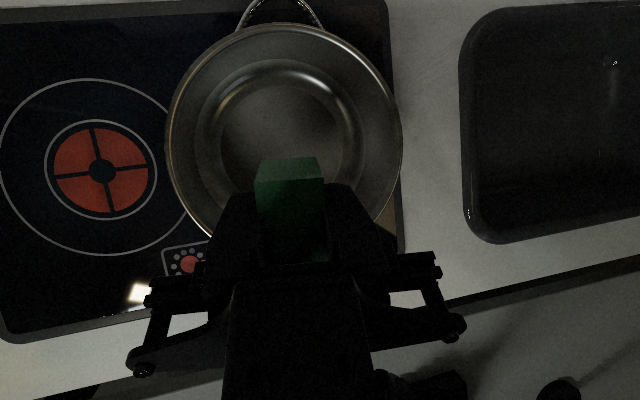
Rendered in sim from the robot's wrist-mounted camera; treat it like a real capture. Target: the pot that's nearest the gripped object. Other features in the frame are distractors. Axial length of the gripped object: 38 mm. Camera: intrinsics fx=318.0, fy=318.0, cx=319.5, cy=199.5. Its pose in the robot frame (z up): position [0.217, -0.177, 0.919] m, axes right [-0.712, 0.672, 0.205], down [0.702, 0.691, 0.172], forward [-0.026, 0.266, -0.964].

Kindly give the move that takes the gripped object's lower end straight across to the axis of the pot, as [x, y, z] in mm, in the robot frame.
[-15.4, -14.1, 0.0]

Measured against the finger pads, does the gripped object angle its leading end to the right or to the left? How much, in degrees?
left, 0.1°

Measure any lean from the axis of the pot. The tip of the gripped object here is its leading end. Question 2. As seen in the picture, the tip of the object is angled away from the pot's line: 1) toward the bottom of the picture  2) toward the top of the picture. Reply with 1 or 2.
2

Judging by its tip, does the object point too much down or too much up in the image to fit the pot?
up

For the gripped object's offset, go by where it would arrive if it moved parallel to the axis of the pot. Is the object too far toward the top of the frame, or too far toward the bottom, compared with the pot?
Too far toward the bottom

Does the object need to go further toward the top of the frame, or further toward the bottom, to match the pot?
Further toward the top

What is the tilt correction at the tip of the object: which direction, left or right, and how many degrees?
Left, 6.5°

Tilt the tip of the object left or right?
Left

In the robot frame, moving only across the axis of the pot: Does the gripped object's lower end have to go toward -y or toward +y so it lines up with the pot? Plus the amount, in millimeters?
-y, 14 mm
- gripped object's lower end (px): (292, 193)
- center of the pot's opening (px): (292, 151)
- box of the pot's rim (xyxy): [170, 29, 397, 259]
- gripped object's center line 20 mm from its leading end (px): (292, 208)
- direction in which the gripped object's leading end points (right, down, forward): [-0.09, -0.34, 0.94]
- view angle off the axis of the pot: 7.1°
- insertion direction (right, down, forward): [-0.20, -0.17, 0.96]

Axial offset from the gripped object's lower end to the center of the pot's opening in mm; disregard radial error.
Unclear when looking along the axis: about 3 to 20 mm. A look from the side would settle it.
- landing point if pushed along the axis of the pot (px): (290, 191)
